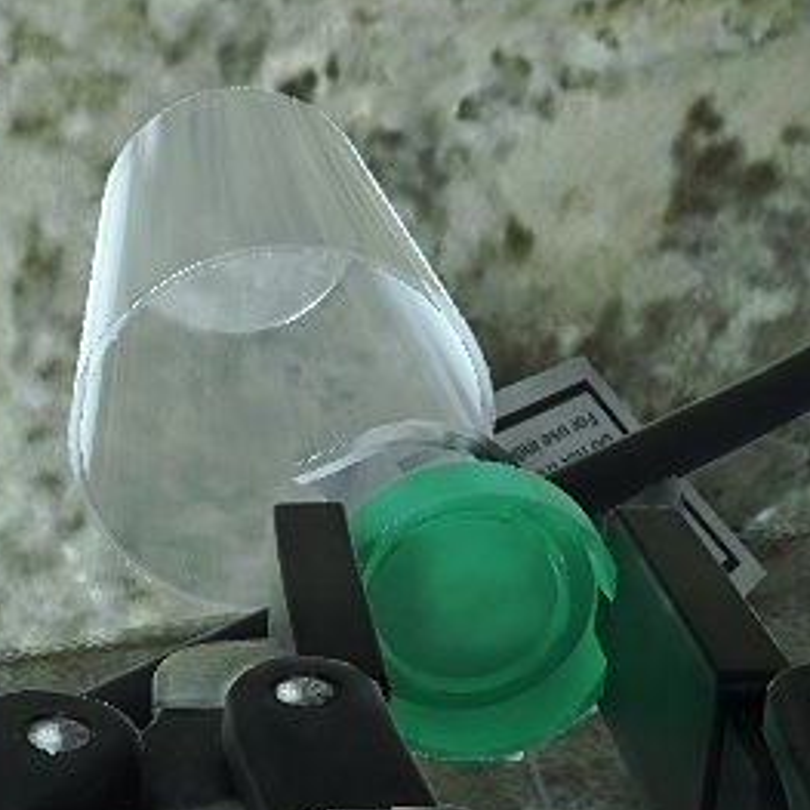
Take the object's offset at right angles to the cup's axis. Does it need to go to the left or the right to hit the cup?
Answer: left
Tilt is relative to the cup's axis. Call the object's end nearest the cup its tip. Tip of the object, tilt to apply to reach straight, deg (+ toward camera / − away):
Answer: 8°
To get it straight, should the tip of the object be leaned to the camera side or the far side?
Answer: Lean it 8° to the camera side.
